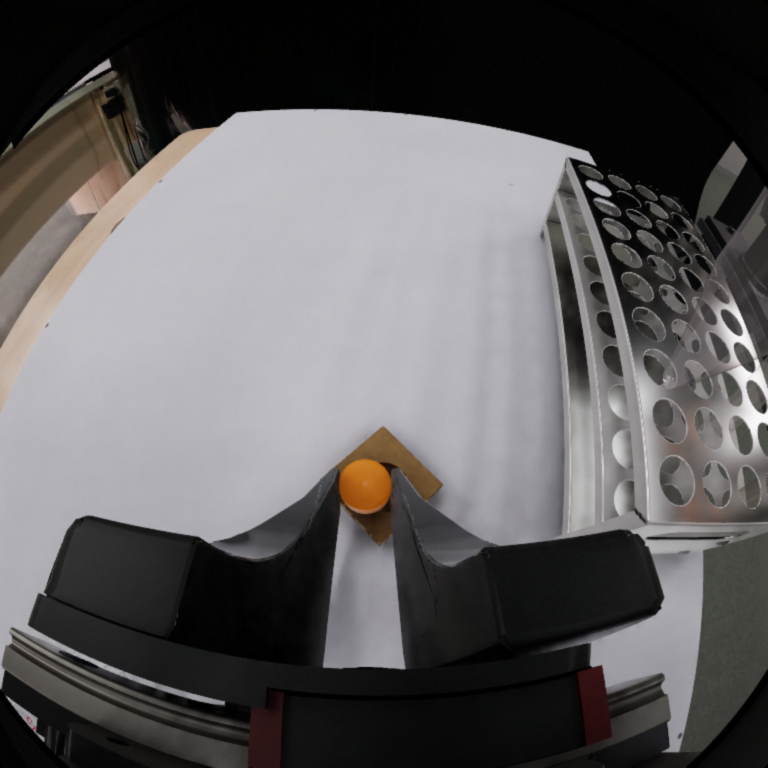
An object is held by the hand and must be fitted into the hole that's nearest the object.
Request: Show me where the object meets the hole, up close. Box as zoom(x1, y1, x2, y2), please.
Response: zoom(260, 420, 430, 590)
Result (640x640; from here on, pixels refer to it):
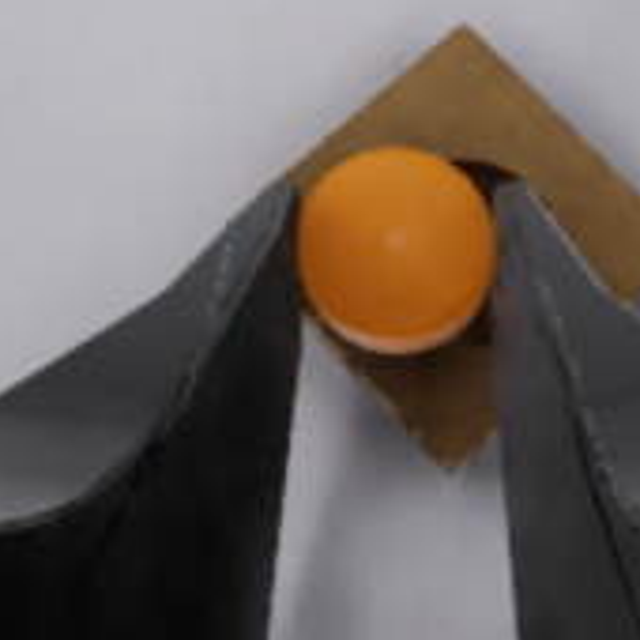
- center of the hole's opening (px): [463, 252]
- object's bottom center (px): [397, 261]
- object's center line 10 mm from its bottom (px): [394, 241]
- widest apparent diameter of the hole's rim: 196 px
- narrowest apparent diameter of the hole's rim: 187 px
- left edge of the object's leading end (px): [303, 259]
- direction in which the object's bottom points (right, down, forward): [-0.01, 0.47, 0.88]

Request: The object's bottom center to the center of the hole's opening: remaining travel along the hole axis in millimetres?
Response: Unclear when looking along the axis: roughly 3 to 21 mm. A look from the side would settle it.
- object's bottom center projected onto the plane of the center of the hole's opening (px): [398, 276]

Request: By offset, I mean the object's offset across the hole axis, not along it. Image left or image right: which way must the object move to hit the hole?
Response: Image right

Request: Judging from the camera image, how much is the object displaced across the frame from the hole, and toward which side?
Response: 7.5 mm toward the left

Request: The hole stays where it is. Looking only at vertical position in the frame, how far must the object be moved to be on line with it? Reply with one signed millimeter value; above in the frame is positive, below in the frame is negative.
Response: +3.0 mm

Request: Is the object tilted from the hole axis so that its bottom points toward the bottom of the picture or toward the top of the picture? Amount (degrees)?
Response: 1° up

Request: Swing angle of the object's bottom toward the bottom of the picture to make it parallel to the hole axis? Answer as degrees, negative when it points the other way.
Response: 1

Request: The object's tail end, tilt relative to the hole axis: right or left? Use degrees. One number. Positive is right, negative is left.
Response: -1

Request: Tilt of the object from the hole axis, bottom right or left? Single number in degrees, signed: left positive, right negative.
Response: -1
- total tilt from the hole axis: 1°
